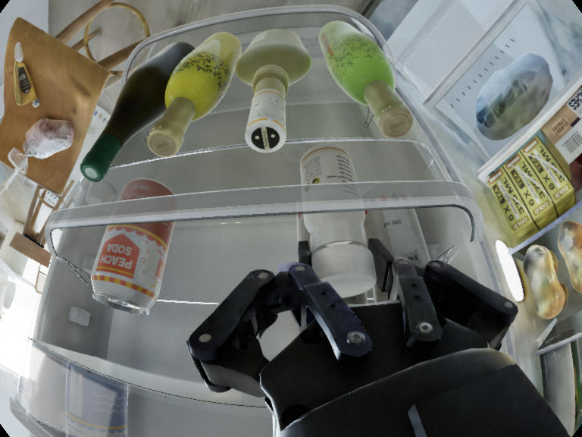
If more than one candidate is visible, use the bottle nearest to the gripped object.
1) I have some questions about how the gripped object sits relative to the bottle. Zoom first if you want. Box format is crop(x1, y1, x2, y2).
crop(280, 230, 380, 330)
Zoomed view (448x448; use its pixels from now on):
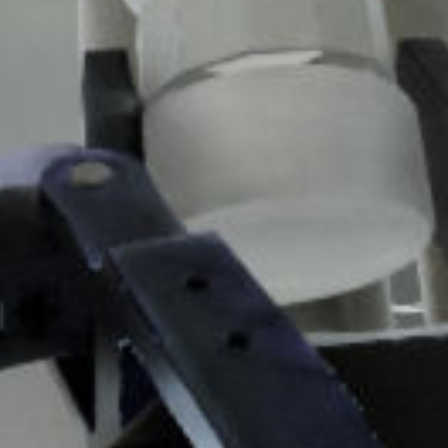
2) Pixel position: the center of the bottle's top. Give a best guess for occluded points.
(269, 109)
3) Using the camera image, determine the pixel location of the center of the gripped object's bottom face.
(270, 141)
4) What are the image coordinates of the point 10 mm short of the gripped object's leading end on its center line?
(278, 202)
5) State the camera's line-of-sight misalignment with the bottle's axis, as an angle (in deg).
66
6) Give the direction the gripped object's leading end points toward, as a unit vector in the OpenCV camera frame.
[-0.01, -0.79, 0.62]
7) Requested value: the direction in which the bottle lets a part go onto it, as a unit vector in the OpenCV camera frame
[-0.02, -0.83, 0.55]
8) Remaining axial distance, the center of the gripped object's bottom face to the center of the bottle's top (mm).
3 mm
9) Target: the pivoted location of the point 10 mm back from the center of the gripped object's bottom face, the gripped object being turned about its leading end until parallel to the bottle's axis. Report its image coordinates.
(277, 204)
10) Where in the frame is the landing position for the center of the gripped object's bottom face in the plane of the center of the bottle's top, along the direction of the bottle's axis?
(268, 120)
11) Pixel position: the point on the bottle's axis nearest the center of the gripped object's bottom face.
(272, 130)
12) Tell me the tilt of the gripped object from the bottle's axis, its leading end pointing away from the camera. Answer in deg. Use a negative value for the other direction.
5
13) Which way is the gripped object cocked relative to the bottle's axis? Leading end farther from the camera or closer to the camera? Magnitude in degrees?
5° farther
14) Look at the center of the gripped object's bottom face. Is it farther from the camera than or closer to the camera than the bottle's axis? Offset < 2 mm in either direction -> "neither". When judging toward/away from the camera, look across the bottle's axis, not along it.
farther
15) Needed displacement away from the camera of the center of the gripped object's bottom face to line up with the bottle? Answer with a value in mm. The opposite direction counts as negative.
-4
